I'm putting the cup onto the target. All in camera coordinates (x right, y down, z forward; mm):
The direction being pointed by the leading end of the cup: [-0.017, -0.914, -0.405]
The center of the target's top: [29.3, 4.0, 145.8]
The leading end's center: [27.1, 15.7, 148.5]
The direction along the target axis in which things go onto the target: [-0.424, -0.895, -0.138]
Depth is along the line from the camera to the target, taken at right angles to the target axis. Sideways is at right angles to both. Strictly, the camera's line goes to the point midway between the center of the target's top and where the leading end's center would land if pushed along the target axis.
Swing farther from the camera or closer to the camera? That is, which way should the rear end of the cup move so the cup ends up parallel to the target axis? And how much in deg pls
Closer, 14°
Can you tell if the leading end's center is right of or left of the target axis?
Left
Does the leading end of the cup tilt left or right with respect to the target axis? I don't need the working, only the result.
Right
